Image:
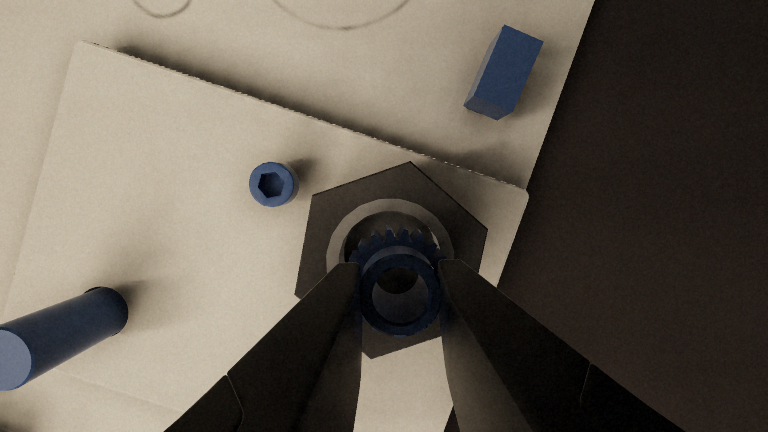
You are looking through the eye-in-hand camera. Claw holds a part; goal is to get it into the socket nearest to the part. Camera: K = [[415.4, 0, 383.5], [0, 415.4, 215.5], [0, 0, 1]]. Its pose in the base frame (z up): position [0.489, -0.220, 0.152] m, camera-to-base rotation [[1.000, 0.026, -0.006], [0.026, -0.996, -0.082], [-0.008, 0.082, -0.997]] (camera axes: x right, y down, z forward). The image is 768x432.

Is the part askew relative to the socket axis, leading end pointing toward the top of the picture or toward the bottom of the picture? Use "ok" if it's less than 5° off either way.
ok
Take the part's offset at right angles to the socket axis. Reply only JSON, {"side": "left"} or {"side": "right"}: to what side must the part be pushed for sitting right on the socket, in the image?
{"side": "left"}
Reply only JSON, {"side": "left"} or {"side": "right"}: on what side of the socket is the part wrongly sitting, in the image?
{"side": "right"}
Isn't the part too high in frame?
No
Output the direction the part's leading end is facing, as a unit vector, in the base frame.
[-0.02, 0.00, -1.00]
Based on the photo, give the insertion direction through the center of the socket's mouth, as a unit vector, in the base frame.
[0.00, 0.00, -1.00]
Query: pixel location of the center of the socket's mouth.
(390, 262)
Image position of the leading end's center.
(396, 272)
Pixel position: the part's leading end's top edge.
(396, 223)
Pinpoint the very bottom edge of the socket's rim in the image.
(390, 313)
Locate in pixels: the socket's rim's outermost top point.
(390, 210)
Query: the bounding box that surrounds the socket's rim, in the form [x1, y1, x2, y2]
[338, 211, 442, 313]
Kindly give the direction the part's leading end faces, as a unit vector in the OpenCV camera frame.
[-0.01, -0.08, 1.00]
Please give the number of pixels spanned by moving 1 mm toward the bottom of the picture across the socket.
4.2
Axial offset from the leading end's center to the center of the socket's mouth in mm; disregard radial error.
Unclear when looking along the axis: probably 0 to 7 mm. A look from the side would settle it.
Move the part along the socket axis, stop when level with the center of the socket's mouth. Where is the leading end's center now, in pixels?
(396, 270)
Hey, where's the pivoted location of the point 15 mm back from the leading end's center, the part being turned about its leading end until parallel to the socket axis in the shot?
(397, 288)
